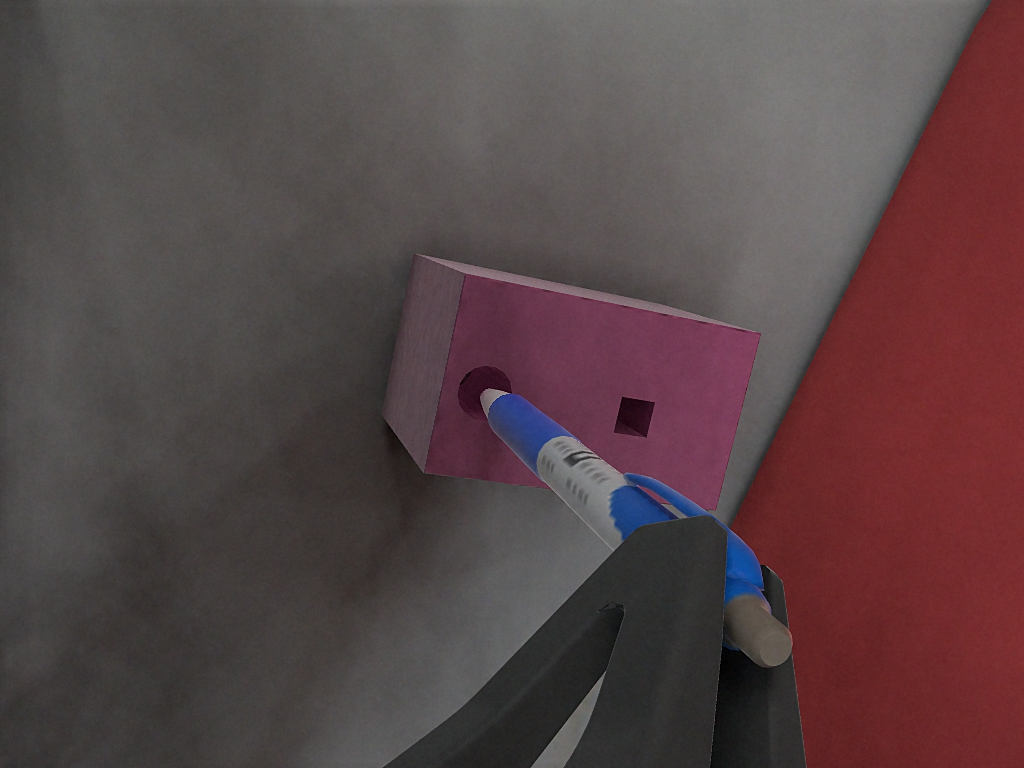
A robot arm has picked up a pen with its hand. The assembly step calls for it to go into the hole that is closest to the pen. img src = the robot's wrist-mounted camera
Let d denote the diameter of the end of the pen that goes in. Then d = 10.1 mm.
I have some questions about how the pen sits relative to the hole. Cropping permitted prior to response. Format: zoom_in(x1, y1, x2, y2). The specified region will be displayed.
zoom_in(420, 350, 540, 470)
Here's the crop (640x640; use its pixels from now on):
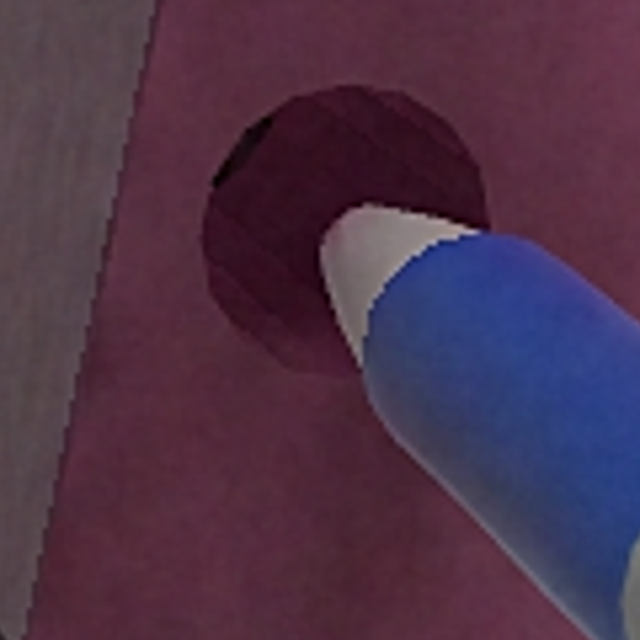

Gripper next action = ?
Tilt the pen's rear end 3° right, pivoting on its leading end. Then guide it straight in.
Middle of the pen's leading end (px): x=365, y=251
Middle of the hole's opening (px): x=346, y=231
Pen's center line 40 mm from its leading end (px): x=600, y=453
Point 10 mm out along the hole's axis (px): x=406, y=279
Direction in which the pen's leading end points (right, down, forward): [-0.25, -0.18, 0.95]
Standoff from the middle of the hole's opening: 3.5 mm
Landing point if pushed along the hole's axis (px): x=345, y=235
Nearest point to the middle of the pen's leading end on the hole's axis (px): x=366, y=248
